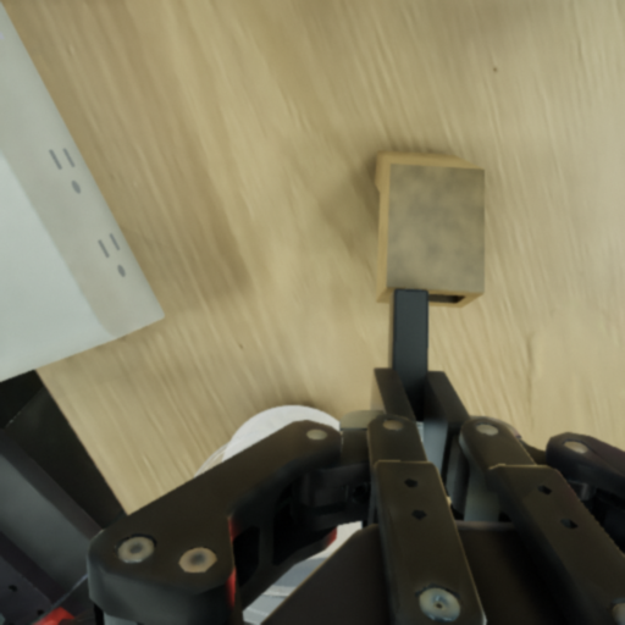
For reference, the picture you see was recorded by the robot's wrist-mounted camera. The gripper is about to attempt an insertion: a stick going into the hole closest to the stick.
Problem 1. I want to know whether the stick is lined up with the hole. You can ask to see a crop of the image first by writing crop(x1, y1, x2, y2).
crop(310, 240, 480, 410)
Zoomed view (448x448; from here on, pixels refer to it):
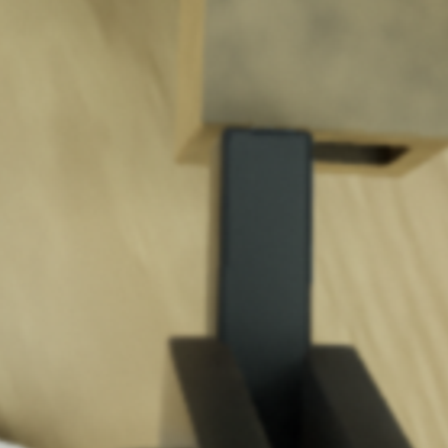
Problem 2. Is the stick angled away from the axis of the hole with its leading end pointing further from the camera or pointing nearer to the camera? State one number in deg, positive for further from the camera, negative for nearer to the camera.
0
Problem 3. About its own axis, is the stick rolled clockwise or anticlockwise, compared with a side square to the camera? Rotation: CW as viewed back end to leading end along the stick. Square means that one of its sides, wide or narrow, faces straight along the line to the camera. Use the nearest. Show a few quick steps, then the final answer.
Across its leading end, its midline runs from (215, 133) to (306, 138)
Square to the camera, that would run from (215, 135) to (307, 136)
So it's rolled about 10° clockwise
So: clockwise
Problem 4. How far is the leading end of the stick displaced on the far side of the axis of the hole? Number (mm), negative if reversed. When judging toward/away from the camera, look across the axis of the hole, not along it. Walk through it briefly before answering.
Leading end at (261, 136), hole at (349, 154)
Gap along the axis ≈ 1.1 mm
Pushed straight in, it lands at (261, 127)
Its miss has a component of 25.6 px nearer to the camera
Scale that way ≈ 1.69 px/mm
Offset = 25.6 / 1.69 = 15.1 mm
So: -15.1
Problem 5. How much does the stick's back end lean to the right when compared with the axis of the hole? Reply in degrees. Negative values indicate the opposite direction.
0
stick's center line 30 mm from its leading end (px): (256, 378)
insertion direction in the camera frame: [0.06, -0.98, 0.18]
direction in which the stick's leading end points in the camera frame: [0.05, -0.98, 0.18]
